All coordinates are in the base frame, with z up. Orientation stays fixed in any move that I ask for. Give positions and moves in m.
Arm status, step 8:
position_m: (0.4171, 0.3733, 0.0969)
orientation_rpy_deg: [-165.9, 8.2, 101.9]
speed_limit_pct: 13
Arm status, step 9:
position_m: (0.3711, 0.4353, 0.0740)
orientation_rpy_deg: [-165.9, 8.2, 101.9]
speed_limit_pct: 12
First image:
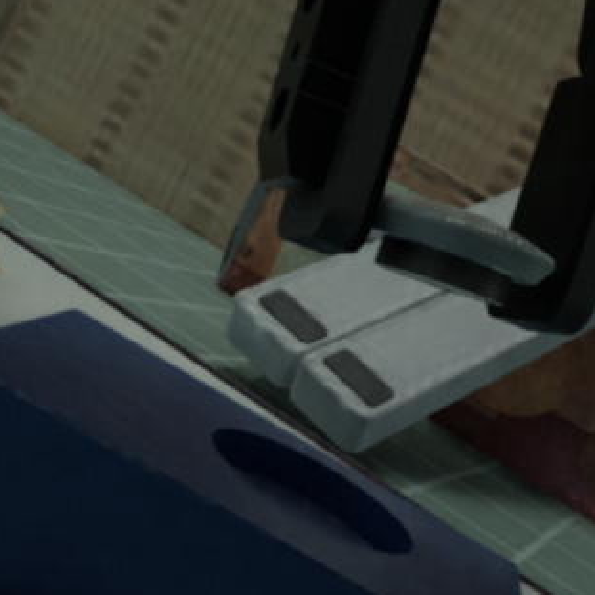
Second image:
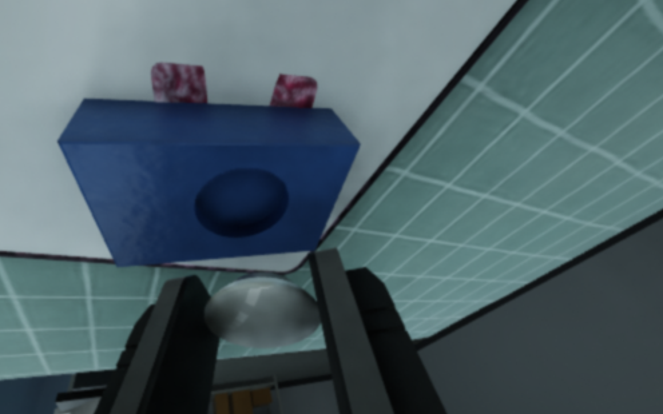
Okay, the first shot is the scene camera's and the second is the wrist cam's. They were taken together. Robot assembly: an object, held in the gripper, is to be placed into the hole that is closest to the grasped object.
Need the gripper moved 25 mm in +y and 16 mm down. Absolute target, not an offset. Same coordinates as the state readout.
(0.3711, 0.4603, 0.0580)
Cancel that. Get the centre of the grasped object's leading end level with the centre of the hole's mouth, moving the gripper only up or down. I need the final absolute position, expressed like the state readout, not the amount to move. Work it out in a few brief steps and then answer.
Now at (0.3711, 0.4353, 0.0740)
Move by (0.0000, 0.0000, -0.0348)
x: 0.3711 + 0.0000 = 0.3711
y: 0.4353 + 0.0000 = 0.4353
z: 0.0740 - 0.0348 = 0.0392
=> (0.3711, 0.4353, 0.0392)
